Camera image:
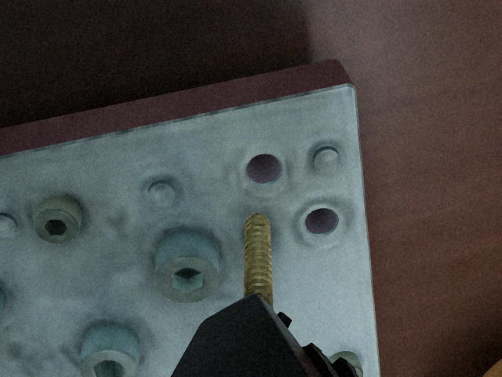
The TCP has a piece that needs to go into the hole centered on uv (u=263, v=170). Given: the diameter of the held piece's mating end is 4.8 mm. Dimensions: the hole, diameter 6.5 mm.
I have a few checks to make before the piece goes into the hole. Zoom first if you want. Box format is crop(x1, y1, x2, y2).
crop(100, 70, 340, 310)
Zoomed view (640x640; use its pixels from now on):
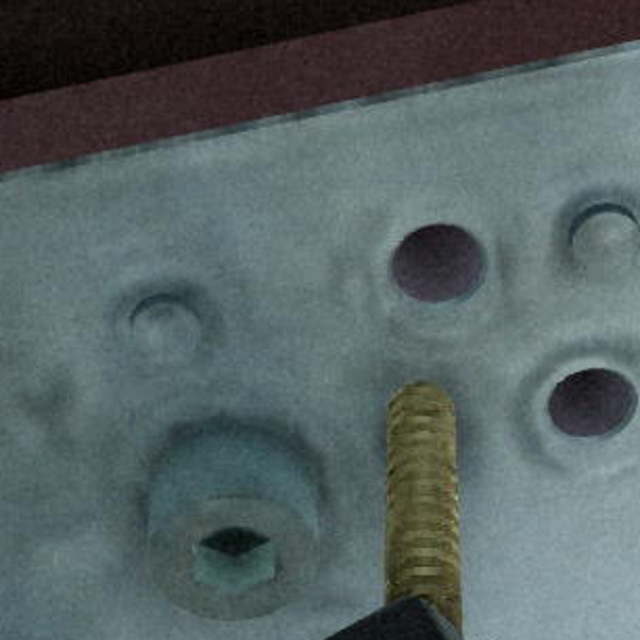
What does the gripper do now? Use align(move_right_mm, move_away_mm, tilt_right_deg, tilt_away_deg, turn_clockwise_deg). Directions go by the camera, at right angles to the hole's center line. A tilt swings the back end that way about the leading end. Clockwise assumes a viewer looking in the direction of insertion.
align(3.1, -8.5, 6, -1, 0)
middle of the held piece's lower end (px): [421, 399]
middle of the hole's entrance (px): [438, 266]
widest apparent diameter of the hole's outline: 92 px
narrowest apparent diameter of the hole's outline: 77 px
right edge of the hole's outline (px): [483, 257]
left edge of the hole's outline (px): [392, 276]
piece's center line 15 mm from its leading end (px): [423, 545]
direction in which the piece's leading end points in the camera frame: [0.00, -0.59, 0.81]
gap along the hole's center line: 3.6 mm
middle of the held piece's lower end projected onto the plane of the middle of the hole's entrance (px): [416, 370]
